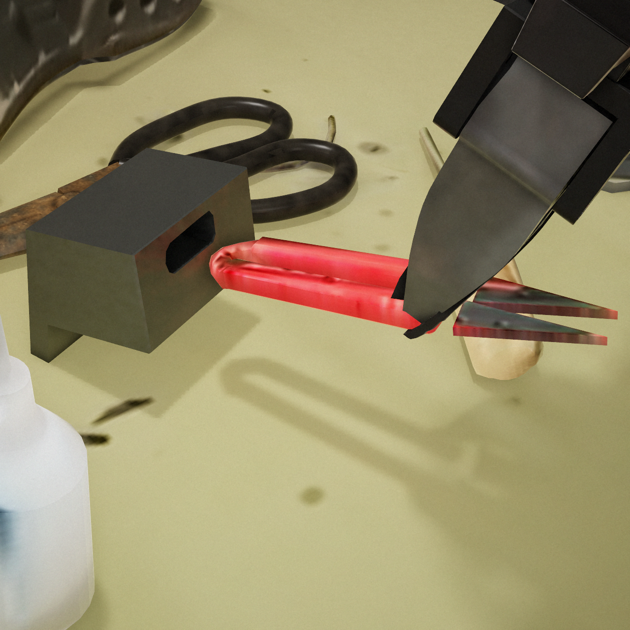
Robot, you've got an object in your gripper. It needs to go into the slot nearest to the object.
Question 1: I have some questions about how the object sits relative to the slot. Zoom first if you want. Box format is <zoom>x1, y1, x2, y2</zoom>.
<zoom>50, 0, 430, 380</zoom>
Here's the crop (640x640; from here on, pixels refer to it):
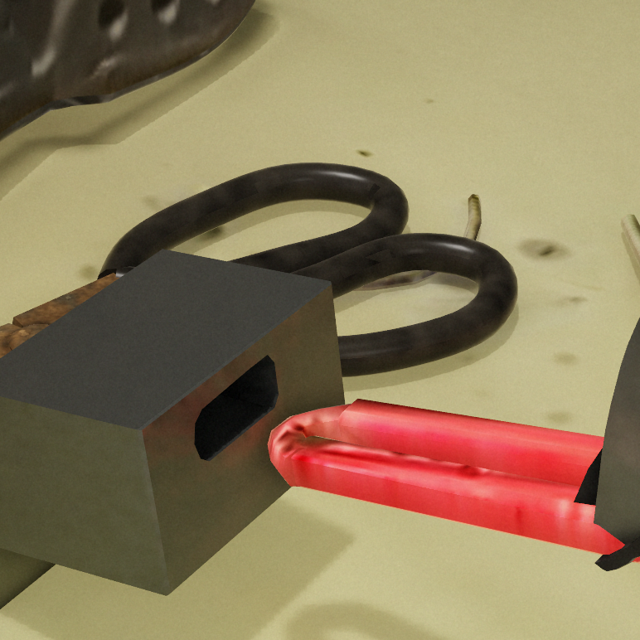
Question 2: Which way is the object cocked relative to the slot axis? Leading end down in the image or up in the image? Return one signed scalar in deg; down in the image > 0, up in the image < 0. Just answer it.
2
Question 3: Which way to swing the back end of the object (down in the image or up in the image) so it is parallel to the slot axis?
Down
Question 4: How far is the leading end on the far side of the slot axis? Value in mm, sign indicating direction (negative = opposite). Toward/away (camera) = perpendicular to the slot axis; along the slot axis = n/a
9.5
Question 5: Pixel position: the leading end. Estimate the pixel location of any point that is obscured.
(277, 436)
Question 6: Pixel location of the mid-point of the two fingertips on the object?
(621, 496)
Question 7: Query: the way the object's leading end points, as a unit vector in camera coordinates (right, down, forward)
[-0.86, -0.18, 0.49]
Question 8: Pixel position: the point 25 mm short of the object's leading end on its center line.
(399, 459)
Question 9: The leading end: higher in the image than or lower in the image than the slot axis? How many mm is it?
3.0 mm lower
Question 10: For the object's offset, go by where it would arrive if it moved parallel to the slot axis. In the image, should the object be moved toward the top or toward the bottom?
Top
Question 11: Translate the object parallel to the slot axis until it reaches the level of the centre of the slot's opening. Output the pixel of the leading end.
(262, 433)
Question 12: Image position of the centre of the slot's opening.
(236, 409)
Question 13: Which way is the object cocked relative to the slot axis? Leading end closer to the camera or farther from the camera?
Farther
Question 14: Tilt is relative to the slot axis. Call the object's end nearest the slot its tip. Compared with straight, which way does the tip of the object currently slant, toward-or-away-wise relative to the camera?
Away from the camera
